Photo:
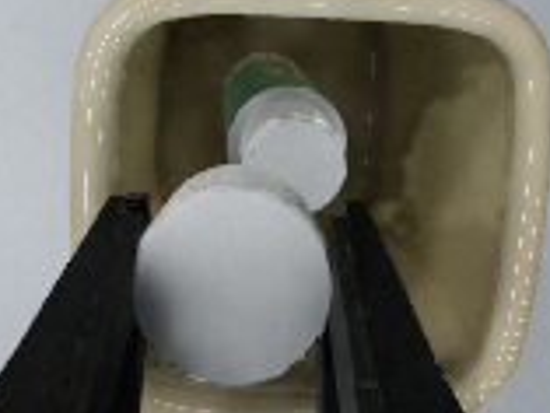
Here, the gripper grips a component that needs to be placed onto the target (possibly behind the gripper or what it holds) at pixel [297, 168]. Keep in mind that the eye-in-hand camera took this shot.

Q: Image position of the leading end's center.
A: [236, 244]

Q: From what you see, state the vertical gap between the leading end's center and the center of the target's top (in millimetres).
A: 20.2

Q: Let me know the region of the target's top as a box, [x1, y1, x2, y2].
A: [248, 120, 345, 215]

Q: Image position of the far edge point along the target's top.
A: [308, 214]

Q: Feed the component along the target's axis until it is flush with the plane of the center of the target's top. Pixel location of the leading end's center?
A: [233, 205]

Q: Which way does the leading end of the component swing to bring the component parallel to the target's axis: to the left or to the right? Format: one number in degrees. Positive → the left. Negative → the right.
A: 1

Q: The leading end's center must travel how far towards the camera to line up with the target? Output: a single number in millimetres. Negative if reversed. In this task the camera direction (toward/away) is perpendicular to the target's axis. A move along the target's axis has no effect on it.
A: 3.9

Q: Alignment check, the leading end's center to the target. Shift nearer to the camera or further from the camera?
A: Nearer

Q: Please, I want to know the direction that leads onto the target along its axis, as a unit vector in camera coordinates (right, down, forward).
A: [-0.07, -0.20, 0.98]

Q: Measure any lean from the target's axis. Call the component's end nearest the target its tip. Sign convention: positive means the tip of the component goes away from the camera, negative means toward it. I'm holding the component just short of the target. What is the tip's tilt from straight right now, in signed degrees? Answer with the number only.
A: 8

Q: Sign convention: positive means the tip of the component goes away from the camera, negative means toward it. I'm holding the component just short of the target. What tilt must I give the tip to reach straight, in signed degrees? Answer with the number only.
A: -8

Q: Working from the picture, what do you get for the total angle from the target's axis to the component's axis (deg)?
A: 8
